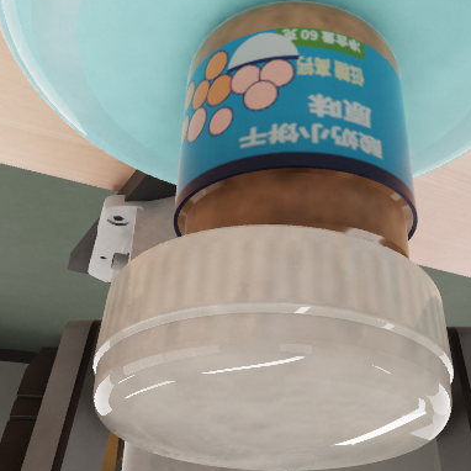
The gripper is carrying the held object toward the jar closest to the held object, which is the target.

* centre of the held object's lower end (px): (274, 319)
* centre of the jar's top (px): (295, 274)
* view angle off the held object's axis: 63 degrees
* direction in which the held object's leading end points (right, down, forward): [0.02, -0.82, 0.57]
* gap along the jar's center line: 21 mm
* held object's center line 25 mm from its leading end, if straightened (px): (273, 441)
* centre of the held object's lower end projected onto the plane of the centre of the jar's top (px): (274, 232)
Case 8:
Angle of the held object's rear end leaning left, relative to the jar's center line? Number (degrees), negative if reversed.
1
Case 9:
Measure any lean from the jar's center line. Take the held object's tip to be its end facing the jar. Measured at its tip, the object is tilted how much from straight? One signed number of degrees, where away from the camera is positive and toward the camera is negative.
+9°
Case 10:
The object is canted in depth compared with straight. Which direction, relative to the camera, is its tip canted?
Away from the camera
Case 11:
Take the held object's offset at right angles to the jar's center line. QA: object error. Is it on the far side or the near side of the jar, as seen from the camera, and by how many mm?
Near side, 26 mm
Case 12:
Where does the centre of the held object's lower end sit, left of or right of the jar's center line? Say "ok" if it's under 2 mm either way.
left
